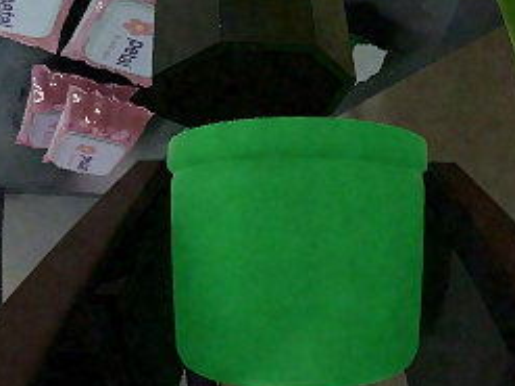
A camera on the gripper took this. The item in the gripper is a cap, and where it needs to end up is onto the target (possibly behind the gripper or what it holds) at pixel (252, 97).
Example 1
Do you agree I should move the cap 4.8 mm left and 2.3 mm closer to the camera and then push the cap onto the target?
Not yet. Tilt the cap's tail end 5° right and 10° closer to the camera, pivoting on its leading end. Then make that move, and guide it straight on.

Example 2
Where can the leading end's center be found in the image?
(297, 146)

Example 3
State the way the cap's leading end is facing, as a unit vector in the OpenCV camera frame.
[0.00, -1.00, 0.03]

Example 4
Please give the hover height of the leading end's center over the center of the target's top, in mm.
5.9

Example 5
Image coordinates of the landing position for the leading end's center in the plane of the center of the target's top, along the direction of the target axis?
(292, 102)

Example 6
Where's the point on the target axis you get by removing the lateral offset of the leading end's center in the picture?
(255, 143)

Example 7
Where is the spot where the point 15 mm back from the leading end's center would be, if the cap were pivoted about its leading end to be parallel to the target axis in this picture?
(310, 272)
